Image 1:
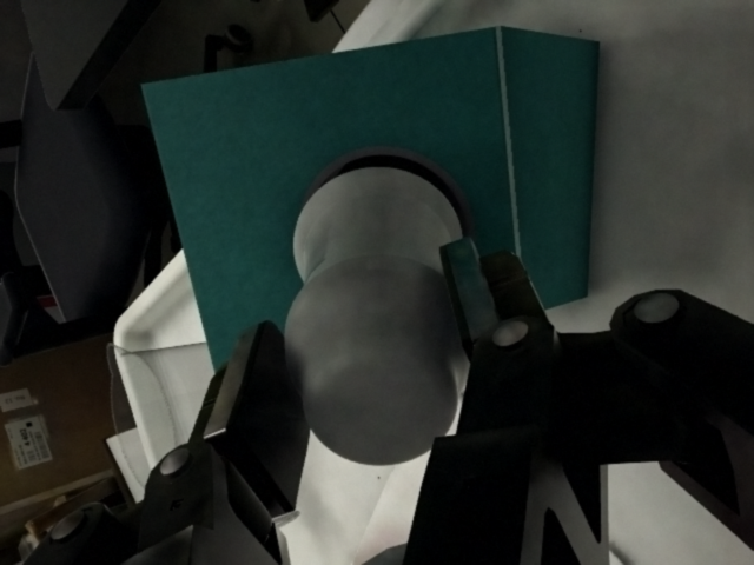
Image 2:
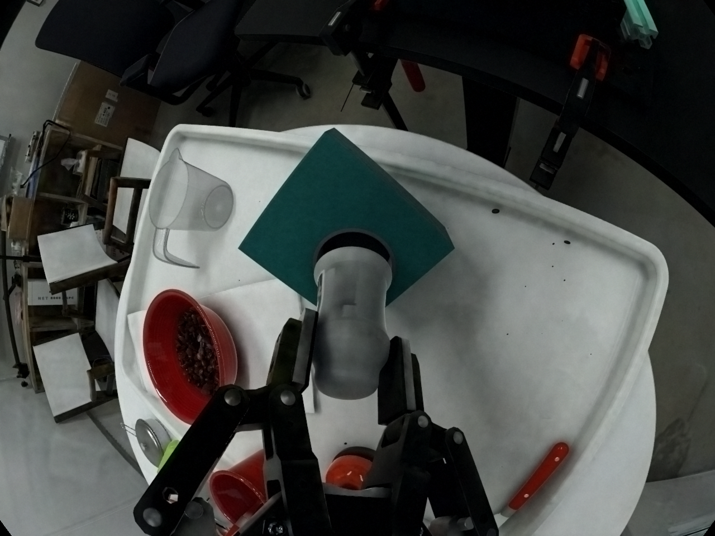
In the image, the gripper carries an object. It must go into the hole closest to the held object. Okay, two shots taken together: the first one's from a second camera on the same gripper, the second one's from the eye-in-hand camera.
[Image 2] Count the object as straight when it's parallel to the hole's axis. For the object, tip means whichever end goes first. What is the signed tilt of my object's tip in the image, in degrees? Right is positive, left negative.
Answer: -4°
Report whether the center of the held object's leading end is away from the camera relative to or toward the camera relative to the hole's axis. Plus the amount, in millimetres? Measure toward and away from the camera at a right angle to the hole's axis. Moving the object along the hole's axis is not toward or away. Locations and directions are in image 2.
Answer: 0.2 mm toward
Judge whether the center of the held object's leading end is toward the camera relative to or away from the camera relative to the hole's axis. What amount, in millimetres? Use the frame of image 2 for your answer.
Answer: 0.2 mm toward
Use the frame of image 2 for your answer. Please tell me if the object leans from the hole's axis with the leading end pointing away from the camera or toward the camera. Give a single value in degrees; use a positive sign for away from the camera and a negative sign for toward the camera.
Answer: -13
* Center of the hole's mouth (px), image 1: [384, 236]
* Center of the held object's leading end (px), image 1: [378, 246]
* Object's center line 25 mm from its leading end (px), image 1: [378, 291]
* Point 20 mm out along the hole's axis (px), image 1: [369, 259]
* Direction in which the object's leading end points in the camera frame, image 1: [0.00, -0.47, 0.88]
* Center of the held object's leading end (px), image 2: [352, 275]
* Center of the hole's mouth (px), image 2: [353, 266]
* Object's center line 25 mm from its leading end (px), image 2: [350, 309]
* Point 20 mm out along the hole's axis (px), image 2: [350, 284]
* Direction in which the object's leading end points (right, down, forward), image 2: [0.03, -0.70, 0.72]
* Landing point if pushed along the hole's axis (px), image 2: [354, 266]
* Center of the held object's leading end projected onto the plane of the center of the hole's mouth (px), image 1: [385, 235]
